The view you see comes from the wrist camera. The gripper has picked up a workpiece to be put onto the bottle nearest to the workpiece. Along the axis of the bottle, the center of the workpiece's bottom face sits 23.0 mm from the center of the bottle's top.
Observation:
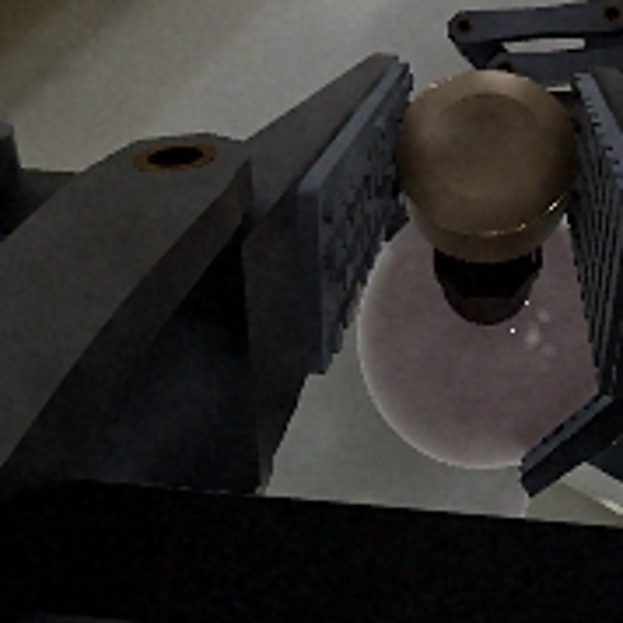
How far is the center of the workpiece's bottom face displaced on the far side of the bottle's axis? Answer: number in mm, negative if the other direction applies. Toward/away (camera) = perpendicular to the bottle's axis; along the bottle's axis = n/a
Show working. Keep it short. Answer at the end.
Lower end at [485, 183], bottle at [487, 242]
Gap along the axis ≈ 23.0 mm
Pushed straight on, it lands at [485, 228]
Its miss has a component of 14.0 px away from the camera
Scale that way ≈ 4.61 px/mm
Offset = 14.0 / 4.61 = 3.0 mm
Answer: 3.0
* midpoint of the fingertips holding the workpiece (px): [488, 129]
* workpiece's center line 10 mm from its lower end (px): [486, 157]
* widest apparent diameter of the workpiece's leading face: 166 px
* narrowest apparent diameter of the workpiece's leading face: 152 px
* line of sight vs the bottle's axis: 19°
